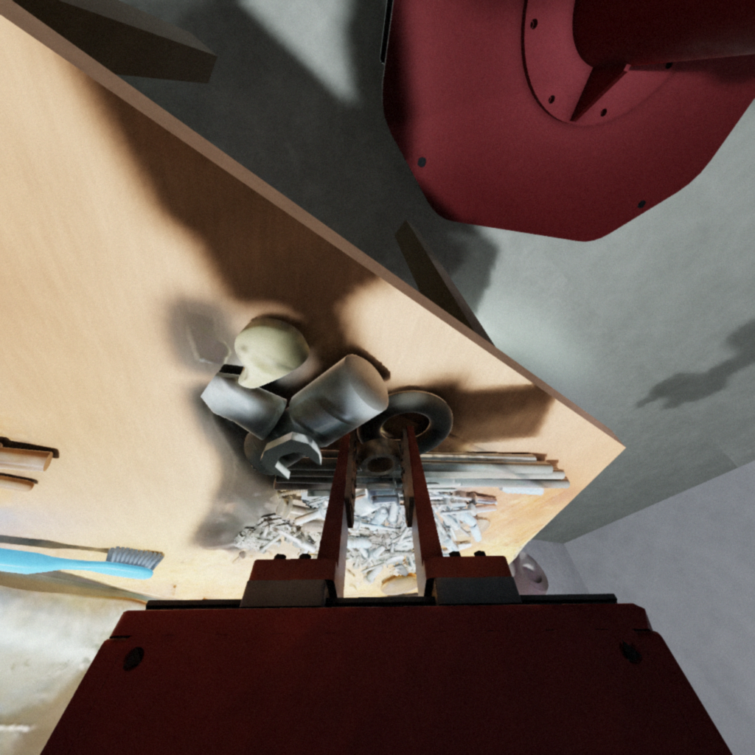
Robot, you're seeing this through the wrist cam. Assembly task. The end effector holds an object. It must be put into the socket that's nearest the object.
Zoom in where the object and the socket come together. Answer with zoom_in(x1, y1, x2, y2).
zoom_in(310, 330, 530, 550)
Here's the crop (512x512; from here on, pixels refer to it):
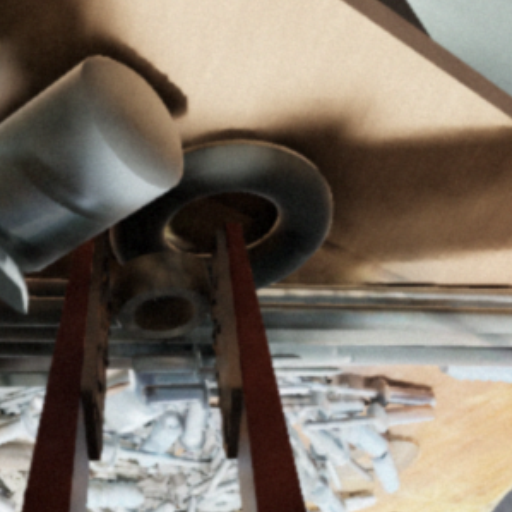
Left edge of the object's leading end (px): [110, 290]
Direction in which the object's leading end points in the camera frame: [-0.11, -0.67, 0.73]
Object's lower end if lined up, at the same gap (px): [228, 253]
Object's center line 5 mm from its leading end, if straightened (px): [162, 300]

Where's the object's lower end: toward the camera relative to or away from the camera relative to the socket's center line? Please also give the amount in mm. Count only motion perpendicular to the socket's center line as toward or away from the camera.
Away, 6 mm
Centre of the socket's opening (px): [225, 241]

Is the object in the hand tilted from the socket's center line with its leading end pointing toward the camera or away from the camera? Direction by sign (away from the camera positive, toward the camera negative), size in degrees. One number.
-1
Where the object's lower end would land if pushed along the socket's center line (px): [158, 270]
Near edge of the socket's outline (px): [219, 193]
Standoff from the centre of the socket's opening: 3 mm
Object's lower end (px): [159, 282]
